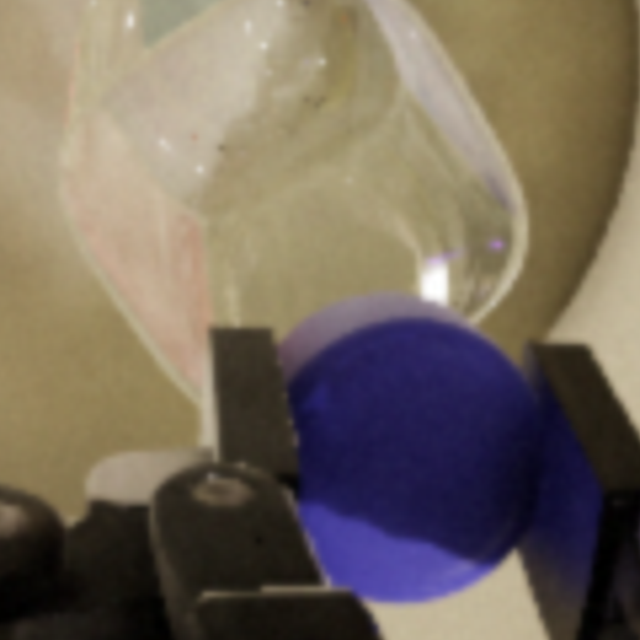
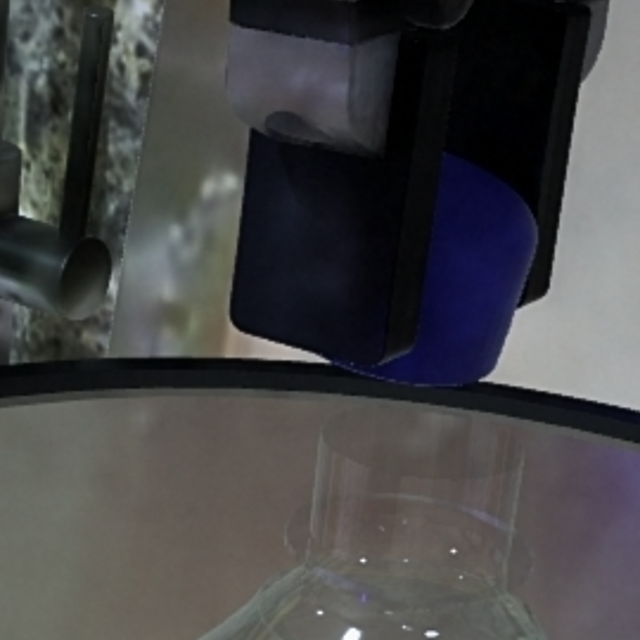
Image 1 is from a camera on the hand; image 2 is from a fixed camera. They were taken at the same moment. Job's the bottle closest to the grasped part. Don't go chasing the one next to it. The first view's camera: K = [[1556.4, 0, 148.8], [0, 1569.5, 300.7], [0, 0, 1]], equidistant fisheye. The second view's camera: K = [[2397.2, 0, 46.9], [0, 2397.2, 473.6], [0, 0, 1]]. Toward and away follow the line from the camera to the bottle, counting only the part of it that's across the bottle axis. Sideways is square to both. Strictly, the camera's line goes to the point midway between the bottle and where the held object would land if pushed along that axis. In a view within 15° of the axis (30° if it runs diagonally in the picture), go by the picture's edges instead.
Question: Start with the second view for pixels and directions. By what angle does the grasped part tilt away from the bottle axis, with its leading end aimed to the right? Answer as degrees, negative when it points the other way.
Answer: -11

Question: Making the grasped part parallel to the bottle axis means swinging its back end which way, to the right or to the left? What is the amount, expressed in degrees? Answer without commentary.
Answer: Left, 11 deg
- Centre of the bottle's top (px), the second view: (421, 440)
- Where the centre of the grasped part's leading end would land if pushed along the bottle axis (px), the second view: (361, 434)
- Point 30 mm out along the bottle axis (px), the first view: (379, 433)
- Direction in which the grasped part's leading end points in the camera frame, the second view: [-0.23, 0.85, 0.47]
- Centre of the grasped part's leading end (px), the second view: (374, 325)
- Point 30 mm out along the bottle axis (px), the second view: (451, 209)
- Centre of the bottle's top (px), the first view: (340, 326)

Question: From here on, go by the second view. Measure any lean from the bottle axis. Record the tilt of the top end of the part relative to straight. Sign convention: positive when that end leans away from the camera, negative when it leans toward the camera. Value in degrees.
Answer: -5°

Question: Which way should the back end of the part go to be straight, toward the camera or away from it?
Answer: Away from the camera, by 5°.
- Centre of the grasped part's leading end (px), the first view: (382, 428)
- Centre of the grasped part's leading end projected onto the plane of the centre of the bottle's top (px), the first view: (364, 378)
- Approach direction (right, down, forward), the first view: [-0.02, -0.35, 0.94]
